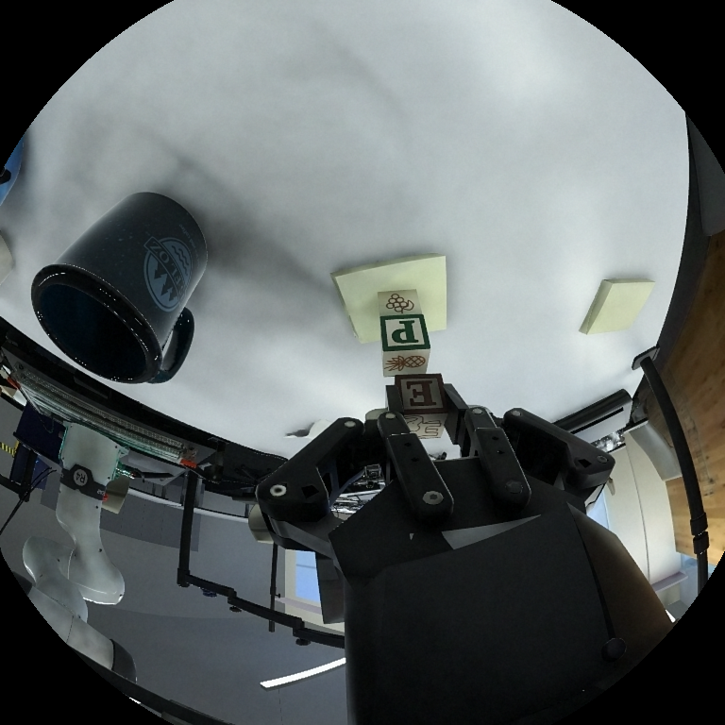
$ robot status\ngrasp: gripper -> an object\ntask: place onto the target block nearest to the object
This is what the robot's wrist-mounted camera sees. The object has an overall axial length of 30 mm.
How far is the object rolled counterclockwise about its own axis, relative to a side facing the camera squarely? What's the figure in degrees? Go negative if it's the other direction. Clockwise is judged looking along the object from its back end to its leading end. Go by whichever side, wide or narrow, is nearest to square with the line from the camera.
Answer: -11

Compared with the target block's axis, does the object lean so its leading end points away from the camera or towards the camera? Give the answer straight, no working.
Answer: Away

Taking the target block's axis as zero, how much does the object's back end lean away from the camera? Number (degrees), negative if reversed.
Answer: -9

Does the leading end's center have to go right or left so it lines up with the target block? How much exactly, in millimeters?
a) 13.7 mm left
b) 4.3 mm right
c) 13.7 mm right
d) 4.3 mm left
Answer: d

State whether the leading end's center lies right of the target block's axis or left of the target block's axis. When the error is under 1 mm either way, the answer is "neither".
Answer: Right

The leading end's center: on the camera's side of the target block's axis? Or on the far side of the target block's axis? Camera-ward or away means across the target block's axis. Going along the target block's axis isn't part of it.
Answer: Far side

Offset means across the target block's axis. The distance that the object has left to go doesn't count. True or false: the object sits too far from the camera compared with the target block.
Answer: True

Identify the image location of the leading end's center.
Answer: (416, 388)

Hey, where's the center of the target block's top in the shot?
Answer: (406, 363)

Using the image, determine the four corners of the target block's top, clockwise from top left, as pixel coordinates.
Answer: (382, 350), (431, 347), (426, 374), (383, 377)

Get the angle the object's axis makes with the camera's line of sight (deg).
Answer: 52

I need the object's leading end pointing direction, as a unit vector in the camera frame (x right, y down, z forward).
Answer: [0.01, -0.72, 0.70]

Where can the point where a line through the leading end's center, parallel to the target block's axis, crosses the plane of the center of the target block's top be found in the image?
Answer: (413, 373)

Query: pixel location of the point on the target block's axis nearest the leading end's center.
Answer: (408, 379)

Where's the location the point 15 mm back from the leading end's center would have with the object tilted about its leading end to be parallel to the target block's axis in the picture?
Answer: (418, 409)

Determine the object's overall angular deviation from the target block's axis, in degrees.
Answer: 9

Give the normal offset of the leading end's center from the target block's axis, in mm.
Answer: 13.4
